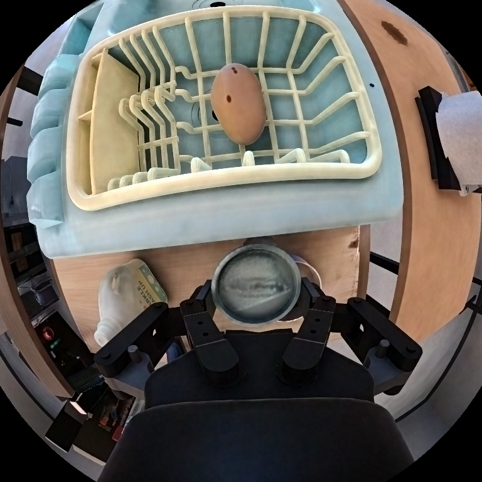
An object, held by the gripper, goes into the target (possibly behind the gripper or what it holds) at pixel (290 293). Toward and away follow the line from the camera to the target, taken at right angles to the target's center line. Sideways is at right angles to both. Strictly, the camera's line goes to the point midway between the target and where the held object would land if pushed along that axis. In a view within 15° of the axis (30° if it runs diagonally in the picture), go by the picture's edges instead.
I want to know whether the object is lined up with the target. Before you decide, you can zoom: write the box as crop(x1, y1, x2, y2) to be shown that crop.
crop(90, 140, 360, 410)
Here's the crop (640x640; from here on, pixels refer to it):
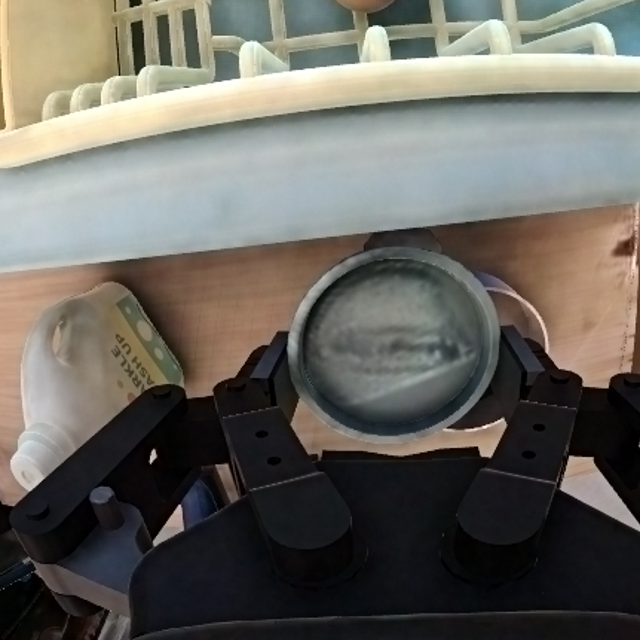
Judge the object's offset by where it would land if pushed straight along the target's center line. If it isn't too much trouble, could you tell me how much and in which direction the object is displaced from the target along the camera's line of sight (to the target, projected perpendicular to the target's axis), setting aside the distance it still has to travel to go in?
31.7 mm toward the camera
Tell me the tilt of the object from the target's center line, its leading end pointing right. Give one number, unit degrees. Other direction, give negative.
-1
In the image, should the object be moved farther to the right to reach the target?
Yes
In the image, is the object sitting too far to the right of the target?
No
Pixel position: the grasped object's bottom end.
(393, 343)
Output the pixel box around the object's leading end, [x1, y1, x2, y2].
[304, 256, 479, 419]
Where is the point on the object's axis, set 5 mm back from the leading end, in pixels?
(395, 350)
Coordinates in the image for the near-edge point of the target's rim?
(444, 299)
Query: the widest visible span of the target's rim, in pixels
156
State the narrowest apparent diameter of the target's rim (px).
130
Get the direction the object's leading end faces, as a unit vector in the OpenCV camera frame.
[-0.05, -0.18, 0.98]
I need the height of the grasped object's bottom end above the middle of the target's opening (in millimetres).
18.5
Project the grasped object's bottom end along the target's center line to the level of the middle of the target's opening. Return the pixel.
(387, 322)
